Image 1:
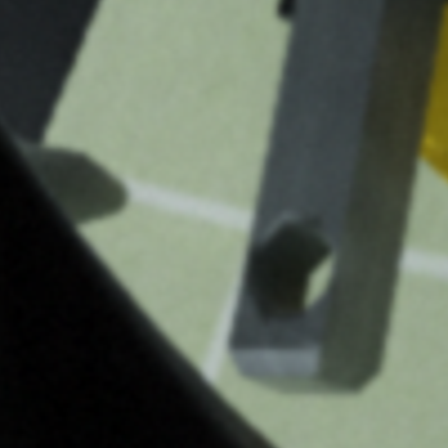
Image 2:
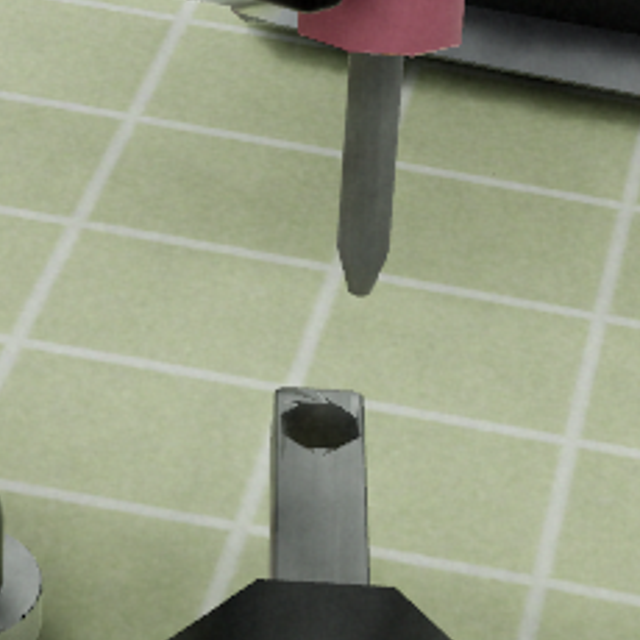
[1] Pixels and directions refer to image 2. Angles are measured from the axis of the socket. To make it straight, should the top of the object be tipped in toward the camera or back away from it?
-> It should be tipped 12 degrees in toward the camera.
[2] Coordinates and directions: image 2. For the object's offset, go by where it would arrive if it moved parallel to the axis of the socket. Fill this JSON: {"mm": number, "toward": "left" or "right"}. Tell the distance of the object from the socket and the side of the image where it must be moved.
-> {"mm": 3, "toward": "left"}
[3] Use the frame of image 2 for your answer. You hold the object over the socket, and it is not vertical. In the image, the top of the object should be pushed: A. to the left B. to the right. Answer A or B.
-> B
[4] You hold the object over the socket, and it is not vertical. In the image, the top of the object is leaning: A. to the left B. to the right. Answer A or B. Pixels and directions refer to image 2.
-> A
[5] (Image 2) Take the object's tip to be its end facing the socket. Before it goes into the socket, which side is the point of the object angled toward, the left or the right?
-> It's angled toward the right.
